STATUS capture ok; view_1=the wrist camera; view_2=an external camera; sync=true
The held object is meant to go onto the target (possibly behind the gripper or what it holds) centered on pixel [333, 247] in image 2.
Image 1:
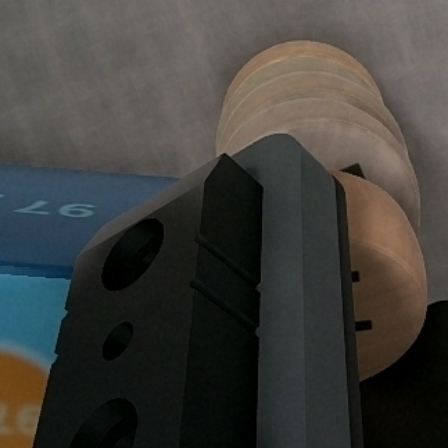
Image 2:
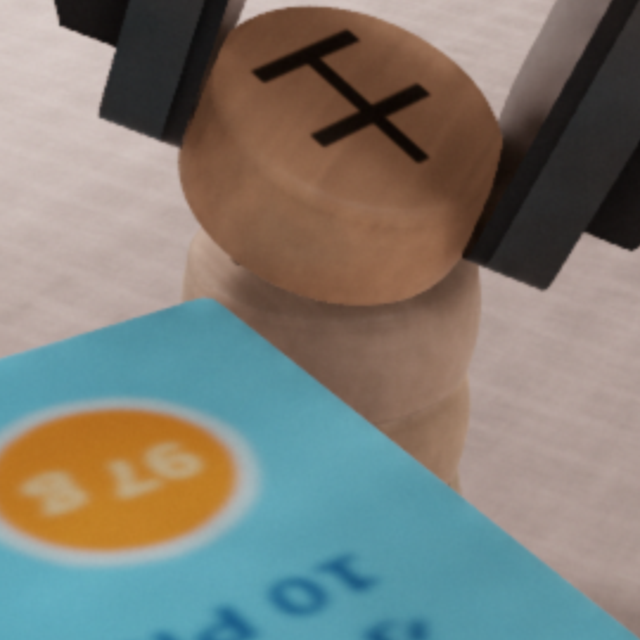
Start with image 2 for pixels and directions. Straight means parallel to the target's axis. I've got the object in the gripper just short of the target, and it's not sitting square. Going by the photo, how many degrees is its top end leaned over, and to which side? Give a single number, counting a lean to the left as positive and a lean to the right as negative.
-16°
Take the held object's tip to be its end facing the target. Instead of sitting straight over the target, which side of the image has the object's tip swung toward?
Left
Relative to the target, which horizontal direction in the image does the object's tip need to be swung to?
Right
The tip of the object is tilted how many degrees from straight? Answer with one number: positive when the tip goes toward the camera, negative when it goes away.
-17°
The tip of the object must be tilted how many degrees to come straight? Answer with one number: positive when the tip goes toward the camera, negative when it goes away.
+17°
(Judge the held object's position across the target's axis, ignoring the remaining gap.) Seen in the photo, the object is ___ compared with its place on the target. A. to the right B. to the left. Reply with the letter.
B
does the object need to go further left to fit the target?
no
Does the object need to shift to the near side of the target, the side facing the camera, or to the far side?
far
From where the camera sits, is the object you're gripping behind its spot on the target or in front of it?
In front
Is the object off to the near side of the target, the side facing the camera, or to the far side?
near
